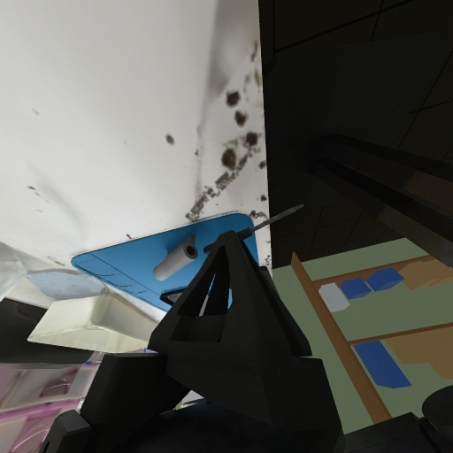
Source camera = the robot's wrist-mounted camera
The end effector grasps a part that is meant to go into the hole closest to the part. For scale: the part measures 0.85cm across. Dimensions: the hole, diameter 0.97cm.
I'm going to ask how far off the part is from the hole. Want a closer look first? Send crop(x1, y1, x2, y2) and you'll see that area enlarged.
crop(150, 200, 250, 300)
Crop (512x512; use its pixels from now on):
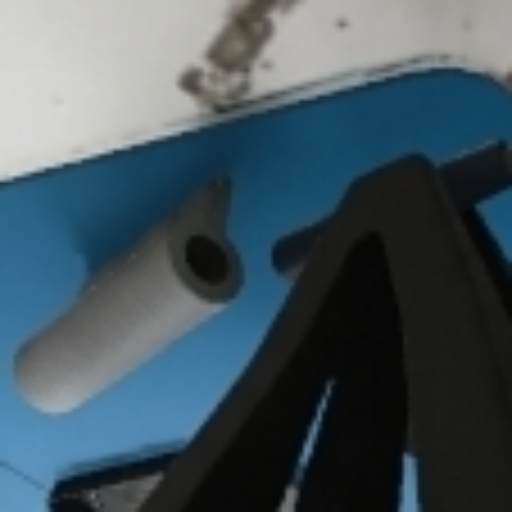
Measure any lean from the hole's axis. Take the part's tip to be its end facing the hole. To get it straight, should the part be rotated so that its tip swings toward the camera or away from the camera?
Toward the camera
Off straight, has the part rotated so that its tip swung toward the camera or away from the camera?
Away from the camera
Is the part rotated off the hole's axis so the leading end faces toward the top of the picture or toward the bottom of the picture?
Up
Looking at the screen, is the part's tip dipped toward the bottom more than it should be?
No
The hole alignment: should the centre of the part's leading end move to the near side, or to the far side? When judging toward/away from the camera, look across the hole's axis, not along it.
Near side
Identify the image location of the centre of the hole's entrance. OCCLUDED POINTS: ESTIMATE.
[207, 259]
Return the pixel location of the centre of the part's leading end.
[284, 261]
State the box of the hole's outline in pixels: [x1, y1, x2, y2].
[184, 234, 229, 284]
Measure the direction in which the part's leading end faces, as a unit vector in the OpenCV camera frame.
[-0.79, 0.40, 0.46]
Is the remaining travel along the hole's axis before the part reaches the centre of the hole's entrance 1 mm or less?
No
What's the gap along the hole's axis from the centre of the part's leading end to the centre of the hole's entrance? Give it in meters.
0.0083 m
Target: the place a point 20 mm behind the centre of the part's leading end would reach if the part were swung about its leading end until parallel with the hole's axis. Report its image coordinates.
[366, 205]
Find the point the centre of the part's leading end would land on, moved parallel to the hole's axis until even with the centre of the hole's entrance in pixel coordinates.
[253, 282]
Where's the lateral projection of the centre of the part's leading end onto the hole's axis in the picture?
[239, 236]
